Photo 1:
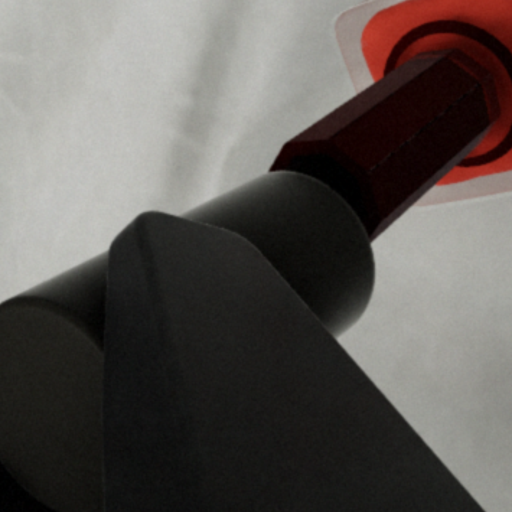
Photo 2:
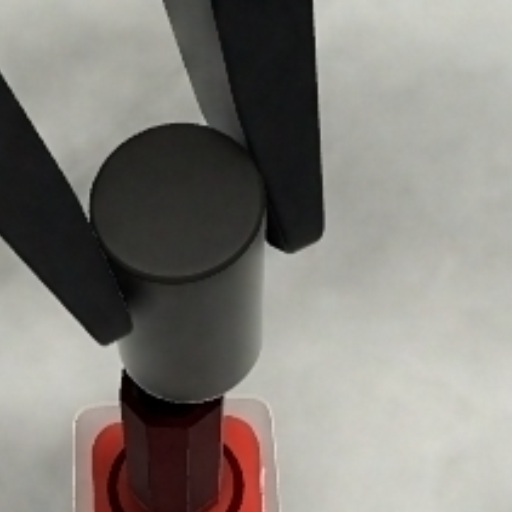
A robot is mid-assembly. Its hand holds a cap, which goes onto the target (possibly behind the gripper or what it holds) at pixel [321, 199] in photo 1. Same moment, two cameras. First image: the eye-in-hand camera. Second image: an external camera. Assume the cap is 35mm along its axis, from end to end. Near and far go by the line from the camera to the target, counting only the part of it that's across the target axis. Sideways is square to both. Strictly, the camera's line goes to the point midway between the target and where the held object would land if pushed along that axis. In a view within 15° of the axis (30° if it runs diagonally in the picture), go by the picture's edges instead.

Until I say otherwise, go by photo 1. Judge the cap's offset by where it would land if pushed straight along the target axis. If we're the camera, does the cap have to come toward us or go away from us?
toward us

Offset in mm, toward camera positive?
-4 mm

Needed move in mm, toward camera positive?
4 mm

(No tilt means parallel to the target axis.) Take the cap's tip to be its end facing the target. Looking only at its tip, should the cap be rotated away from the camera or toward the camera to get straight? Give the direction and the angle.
Toward the camera, 4°

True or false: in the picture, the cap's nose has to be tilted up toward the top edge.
True

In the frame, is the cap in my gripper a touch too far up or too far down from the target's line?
down
